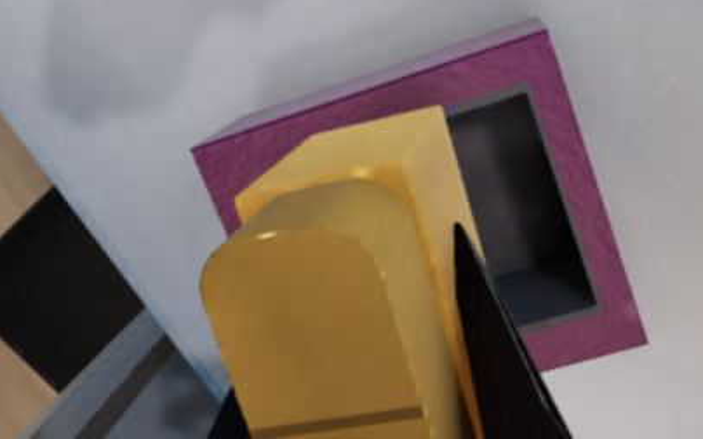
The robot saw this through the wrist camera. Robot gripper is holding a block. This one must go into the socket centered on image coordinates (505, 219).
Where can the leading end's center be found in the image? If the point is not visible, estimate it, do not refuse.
(412, 248)

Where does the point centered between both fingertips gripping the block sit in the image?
(392, 254)

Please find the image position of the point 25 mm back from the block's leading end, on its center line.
(386, 306)

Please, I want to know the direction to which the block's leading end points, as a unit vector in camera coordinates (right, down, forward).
[0.15, -0.21, 0.97]

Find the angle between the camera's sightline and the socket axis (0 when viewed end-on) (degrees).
22

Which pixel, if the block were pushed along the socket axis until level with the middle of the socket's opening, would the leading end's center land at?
(426, 197)

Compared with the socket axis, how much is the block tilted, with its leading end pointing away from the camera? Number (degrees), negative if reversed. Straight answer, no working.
-1

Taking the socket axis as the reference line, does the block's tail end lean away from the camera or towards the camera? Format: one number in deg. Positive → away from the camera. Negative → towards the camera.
1

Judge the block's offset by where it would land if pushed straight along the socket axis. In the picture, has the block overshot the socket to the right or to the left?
It has overshot to the left.

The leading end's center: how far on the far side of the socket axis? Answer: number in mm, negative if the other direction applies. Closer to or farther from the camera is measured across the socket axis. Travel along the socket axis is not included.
-3.8

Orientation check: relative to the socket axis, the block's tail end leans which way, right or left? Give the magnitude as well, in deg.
5 degrees left

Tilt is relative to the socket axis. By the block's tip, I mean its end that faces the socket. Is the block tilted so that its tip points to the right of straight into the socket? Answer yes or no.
yes

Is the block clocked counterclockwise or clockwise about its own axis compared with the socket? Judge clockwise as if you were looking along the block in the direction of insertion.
Clockwise

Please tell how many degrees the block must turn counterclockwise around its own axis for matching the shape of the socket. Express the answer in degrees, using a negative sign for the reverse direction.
4

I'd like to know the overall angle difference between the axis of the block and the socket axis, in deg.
5
